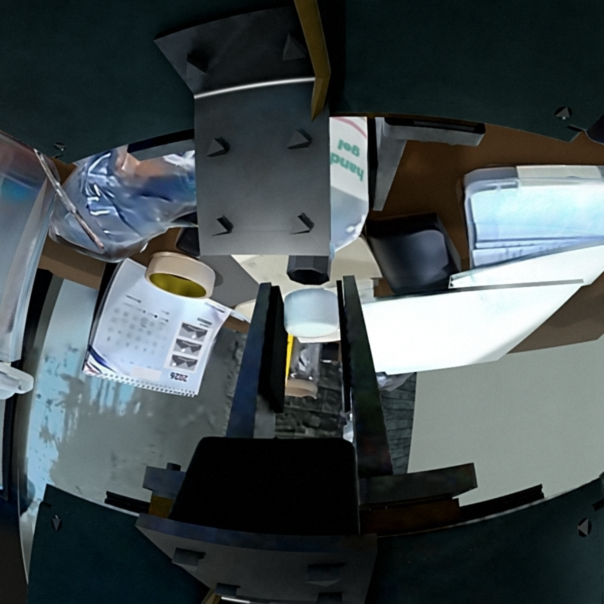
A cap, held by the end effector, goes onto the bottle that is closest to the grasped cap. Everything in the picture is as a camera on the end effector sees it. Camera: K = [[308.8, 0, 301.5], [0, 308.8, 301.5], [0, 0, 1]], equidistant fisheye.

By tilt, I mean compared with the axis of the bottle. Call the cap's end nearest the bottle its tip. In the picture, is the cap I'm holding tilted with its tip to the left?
Yes
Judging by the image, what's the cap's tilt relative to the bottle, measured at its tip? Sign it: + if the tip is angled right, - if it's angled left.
-7°
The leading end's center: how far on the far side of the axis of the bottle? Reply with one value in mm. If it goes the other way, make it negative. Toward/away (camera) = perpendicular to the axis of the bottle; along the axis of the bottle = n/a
+7
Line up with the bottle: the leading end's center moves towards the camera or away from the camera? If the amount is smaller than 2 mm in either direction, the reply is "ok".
Towards
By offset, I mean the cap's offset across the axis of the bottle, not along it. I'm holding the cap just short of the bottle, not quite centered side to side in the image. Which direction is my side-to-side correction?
Leftward.
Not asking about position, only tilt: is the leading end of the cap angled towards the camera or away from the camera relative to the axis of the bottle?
Away
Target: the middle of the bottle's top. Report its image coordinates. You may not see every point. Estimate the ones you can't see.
x=308, y=277
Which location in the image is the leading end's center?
x=311, y=300
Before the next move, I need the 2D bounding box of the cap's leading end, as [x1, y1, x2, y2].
[283, 288, 338, 310]
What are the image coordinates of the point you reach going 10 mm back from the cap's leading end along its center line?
x=311, y=323
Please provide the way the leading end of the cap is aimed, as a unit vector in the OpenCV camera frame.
[-0.01, -0.92, 0.40]
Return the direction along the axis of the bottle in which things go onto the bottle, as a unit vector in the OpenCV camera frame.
[0.11, -0.94, 0.33]
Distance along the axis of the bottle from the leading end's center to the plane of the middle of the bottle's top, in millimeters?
7 mm
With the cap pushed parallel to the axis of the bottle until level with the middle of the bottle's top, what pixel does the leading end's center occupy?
x=312, y=284
